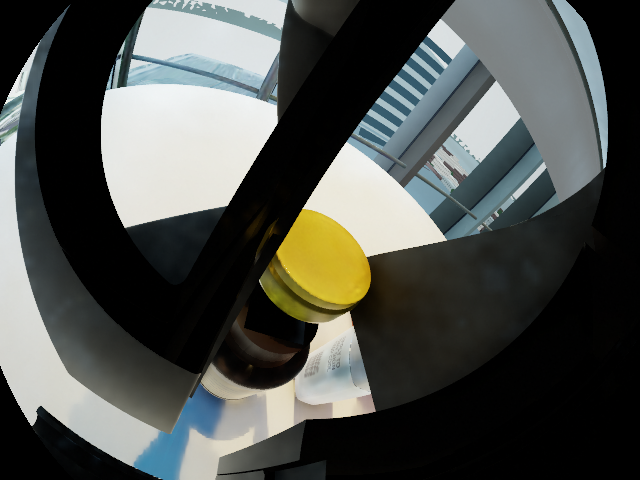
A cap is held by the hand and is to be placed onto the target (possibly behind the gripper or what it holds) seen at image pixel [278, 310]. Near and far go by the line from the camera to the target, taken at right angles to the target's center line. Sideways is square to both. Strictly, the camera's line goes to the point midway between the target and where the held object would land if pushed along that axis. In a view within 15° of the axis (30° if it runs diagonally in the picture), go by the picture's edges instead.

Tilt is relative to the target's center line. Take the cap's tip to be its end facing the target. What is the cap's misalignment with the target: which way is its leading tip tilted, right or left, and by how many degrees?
Left, 3 degrees

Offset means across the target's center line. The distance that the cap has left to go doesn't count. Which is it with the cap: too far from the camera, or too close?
Too far from the camera, 16 mm.

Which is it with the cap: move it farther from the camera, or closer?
Move it closer to the camera, 16 mm.

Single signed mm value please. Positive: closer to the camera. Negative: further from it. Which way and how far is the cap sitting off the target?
-16
